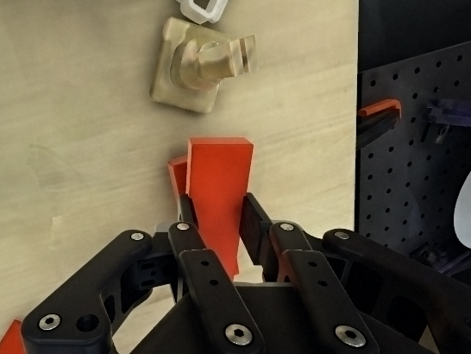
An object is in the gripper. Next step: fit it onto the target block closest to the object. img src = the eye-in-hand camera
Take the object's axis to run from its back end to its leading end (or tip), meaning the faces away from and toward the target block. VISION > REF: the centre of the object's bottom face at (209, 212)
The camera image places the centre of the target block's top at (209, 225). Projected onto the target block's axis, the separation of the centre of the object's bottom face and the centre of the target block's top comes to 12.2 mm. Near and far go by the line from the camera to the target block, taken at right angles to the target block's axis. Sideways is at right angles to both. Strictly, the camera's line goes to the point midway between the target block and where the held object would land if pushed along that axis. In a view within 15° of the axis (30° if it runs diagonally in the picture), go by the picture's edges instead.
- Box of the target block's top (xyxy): [172, 151, 240, 288]
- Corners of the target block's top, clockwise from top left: (172, 165), (220, 151), (240, 274), (200, 288)
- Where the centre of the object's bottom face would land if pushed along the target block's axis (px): (202, 205)

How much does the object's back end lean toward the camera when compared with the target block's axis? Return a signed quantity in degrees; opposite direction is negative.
4

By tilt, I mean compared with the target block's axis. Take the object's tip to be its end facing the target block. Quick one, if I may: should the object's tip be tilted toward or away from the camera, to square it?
Toward

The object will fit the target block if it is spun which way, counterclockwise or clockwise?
counterclockwise

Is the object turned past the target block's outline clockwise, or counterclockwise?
clockwise

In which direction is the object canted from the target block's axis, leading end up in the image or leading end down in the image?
Up

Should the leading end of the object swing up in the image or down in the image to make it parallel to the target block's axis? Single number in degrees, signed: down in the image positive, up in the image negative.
13

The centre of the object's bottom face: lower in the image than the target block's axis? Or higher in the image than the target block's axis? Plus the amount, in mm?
Higher, 5.4 mm

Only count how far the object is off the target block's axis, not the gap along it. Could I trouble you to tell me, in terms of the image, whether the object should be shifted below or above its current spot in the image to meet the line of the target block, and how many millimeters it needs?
Below, 5.4 mm

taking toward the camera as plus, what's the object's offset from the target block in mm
+14.0 mm

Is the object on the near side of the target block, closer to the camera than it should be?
Yes
